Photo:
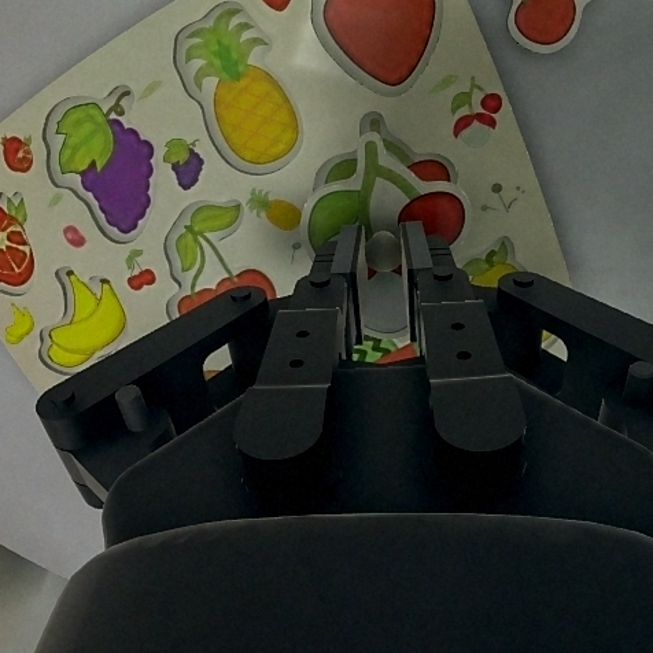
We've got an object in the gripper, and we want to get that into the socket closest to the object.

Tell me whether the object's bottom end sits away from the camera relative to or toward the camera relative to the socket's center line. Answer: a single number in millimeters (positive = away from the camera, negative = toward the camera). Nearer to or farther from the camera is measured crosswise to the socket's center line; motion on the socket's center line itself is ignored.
0.7
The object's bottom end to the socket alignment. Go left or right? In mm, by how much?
Right, 0.2 mm
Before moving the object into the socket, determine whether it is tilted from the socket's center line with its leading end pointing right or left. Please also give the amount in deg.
0 degrees
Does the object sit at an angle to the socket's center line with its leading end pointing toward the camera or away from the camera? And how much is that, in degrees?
Toward, 7 degrees
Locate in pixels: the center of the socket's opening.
(380, 211)
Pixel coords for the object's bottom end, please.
(379, 244)
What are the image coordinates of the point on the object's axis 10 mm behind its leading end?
(379, 259)
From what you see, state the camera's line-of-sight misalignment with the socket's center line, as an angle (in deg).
18 degrees
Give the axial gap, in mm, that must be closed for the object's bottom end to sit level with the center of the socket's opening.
33.3 mm
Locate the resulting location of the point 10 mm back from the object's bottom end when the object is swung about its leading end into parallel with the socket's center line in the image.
(379, 256)
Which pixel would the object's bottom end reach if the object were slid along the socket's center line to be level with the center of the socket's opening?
(379, 213)
